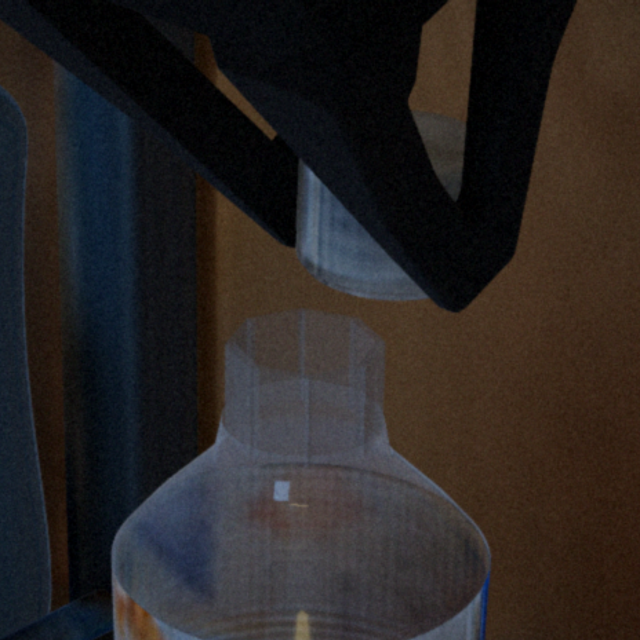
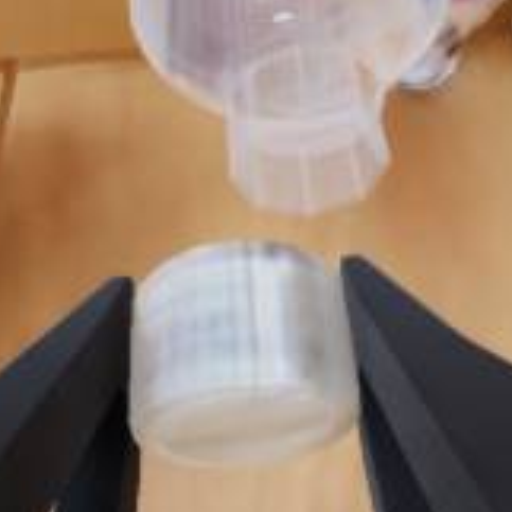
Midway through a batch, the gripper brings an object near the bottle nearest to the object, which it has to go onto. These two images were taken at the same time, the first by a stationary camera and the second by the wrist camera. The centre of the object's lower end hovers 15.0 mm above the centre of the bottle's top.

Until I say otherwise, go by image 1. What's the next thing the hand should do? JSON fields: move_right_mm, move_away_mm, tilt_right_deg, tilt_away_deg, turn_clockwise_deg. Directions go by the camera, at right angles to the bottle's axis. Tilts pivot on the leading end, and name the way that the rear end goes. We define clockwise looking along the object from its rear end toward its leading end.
{"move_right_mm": -13.1, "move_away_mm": 3.1, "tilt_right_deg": 0, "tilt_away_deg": 0, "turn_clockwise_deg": 0}
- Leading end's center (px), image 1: (395, 263)
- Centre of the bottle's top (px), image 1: (305, 342)
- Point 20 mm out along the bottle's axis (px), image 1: (307, 222)
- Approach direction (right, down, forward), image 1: [0.01, 0.89, 0.46]
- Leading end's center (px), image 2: (239, 290)
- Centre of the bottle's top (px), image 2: (310, 171)
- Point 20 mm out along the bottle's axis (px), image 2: (328, 292)
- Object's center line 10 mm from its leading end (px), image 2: (243, 359)
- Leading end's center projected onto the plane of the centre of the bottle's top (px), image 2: (234, 203)
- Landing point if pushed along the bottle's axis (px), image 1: (392, 353)
